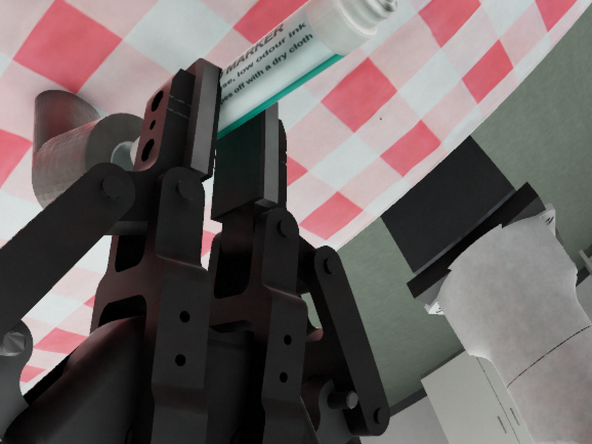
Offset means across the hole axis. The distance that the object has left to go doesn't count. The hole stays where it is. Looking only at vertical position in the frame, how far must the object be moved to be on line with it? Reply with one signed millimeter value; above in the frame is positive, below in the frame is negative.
-1 mm

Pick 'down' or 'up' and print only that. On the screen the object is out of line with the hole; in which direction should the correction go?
down

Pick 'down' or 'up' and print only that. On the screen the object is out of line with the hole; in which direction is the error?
up

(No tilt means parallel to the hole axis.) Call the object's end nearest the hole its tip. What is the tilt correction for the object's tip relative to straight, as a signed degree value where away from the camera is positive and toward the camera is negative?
-5°

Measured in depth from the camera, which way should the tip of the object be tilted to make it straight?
Toward the camera

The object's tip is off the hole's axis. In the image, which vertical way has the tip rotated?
Down

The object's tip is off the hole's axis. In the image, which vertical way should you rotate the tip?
Up

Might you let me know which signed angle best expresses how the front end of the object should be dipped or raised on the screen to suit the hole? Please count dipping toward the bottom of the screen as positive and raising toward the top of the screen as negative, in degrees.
-12°

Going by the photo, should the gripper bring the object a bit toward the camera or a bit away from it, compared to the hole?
A bit away from the camera, 4 mm.

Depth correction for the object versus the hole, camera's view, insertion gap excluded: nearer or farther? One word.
farther
